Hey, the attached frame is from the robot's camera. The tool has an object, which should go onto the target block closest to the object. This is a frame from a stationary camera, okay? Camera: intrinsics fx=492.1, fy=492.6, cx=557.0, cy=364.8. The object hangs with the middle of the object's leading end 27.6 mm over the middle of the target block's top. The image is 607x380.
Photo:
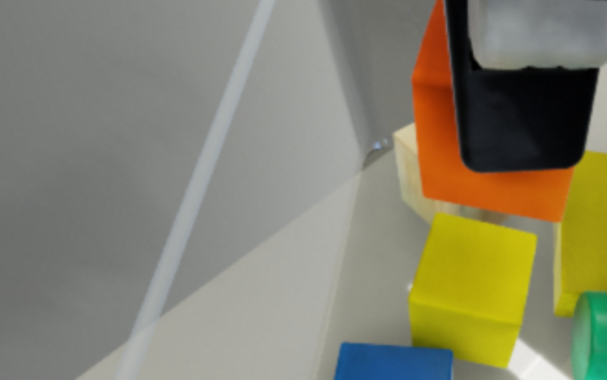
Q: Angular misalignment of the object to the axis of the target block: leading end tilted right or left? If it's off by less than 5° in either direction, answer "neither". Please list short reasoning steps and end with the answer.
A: Leading end at (501,164)
10 mm back along its center line: (505,128)
If it were straight, that would be at (505,127)
The difference has a component of 0.1 px right
At about 4.82 px/mm, that's 0.1 / 4.82 = 0.0 mm
Its top leans asin(0.0 / 10) = 0° that way
So: neither
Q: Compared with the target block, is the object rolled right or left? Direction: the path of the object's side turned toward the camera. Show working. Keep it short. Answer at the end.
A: Across its leading end, its midline runs from (434,150) to (566,178)
Matched to the target block, that would run from (435,148) to (565,180)
So it's rolled about 3° right
So: Right
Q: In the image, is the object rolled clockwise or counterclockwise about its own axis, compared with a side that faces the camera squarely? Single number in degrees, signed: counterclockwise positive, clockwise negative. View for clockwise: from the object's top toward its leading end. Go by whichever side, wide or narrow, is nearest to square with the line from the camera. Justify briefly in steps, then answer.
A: Across its leading end, its midline runs from (434,150) to (566,178)
Square to the camera, that would run from (433,153) to (566,175)
So it's rolled about 3° clockwise
So: -3
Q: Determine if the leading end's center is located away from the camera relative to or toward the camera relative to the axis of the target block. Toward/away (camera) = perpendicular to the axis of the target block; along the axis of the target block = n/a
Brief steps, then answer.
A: Leading end at (501,164), target block at (476,264)
Gap along the axis ≈ 27.6 mm
Pushed straight on, it lands at (493,241)
Its miss has a component of 24.2 px away from the camera
Scale that way ≈ 2.97 px/mm
Offset = 24.2 / 2.97 = 8.1 mm
So: Away
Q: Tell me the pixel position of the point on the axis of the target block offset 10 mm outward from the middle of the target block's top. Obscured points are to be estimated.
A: (477,240)
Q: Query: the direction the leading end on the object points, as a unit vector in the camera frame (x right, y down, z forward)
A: [-0.18, 0.41, 0.90]
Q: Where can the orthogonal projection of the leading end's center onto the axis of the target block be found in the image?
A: (480,189)
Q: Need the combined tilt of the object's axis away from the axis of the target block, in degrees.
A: 0°
